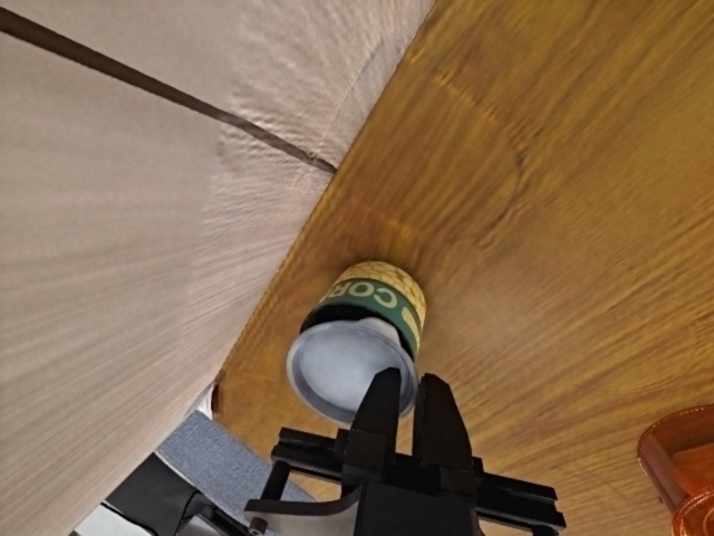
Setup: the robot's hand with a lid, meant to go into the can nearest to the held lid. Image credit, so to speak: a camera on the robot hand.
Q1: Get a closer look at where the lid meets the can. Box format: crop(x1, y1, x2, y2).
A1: crop(260, 260, 450, 450)
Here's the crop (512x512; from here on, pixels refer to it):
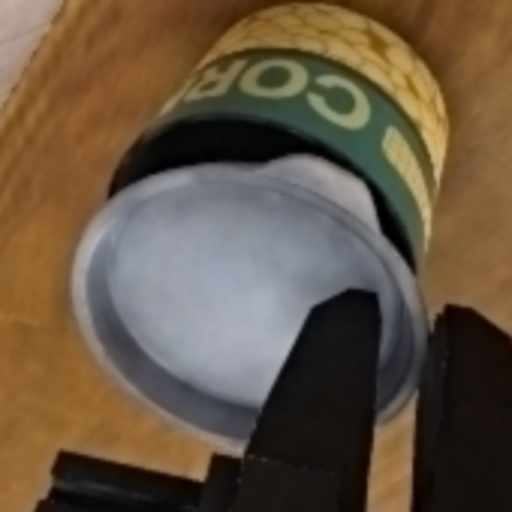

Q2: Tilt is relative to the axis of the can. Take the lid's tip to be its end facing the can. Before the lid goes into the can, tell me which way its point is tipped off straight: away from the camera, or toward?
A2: Away

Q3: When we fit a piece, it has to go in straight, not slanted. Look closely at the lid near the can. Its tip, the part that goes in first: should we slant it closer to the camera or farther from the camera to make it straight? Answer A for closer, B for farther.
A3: A

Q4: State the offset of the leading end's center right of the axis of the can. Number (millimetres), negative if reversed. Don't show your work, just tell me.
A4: 2.7

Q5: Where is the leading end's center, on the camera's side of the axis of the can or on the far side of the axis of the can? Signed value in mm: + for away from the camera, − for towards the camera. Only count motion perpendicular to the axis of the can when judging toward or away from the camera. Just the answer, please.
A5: 2.3

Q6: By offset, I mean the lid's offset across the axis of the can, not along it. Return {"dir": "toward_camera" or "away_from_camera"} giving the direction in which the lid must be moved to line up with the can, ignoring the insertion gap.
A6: {"dir": "toward_camera"}

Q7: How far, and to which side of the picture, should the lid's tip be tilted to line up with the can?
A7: 5° to the right

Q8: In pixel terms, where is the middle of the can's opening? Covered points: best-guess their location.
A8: (253, 255)

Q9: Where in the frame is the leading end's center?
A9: (252, 291)

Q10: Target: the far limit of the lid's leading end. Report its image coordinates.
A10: (206, 389)

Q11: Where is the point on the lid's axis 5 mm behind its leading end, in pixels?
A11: (246, 310)

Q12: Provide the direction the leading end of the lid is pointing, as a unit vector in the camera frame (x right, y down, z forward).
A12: [0.20, -0.39, 0.90]

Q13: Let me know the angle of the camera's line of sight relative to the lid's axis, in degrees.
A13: 44

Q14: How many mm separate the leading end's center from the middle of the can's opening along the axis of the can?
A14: 6.3 mm

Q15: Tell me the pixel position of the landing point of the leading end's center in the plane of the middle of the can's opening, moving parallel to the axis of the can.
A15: (262, 269)

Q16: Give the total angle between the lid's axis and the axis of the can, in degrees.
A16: 6
